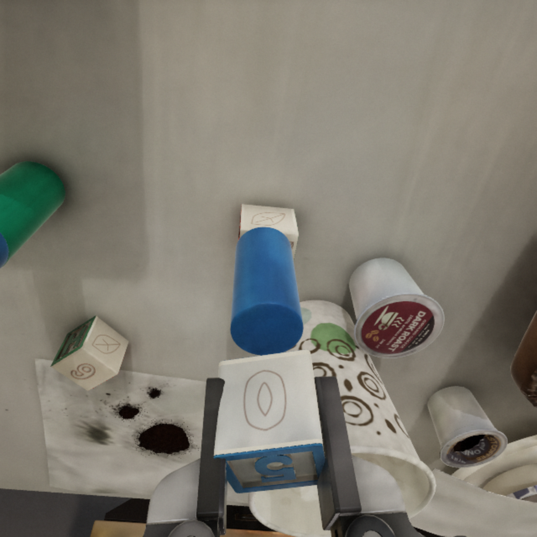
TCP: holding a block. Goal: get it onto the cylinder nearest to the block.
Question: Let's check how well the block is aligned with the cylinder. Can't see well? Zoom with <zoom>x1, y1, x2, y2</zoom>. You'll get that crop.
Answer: <zoom>100, 220, 410, 530</zoom>
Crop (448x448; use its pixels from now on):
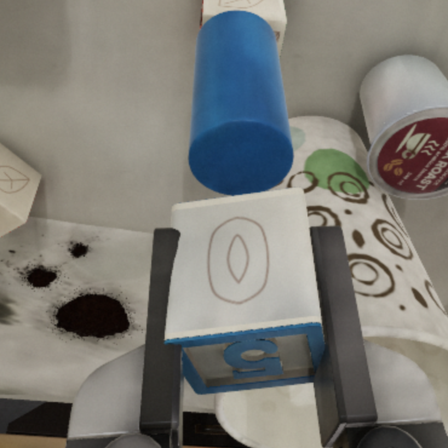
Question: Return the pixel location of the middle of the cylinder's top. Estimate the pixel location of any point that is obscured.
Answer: (241, 160)
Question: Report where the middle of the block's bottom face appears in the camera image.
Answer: (246, 230)
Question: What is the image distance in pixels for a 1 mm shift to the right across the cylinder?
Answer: 3.6
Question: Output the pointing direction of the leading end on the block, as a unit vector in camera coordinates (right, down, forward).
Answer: [-0.04, -0.69, 0.72]
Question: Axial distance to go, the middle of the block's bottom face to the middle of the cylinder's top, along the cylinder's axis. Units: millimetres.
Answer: 26.4 mm
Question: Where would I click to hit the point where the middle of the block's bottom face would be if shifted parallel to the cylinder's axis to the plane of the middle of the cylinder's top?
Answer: (242, 152)
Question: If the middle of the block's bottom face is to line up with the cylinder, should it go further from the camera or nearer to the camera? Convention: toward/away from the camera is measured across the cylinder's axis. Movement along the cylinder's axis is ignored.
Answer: Further
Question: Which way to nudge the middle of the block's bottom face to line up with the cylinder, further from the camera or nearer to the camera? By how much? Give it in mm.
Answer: Further, 2.9 mm
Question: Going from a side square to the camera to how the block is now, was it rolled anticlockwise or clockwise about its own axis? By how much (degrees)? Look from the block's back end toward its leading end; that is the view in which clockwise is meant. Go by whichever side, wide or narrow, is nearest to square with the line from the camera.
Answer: Anticlockwise, 8°
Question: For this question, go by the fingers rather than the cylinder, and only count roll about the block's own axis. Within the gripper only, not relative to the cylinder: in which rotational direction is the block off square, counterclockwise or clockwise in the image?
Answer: Counterclockwise
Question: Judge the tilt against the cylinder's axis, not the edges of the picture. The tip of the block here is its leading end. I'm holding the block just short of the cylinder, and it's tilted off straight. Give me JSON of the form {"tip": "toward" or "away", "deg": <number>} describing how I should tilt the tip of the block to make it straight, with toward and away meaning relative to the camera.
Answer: {"tip": "away", "deg": 9}
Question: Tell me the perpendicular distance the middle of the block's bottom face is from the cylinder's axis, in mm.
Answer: 2.9 mm
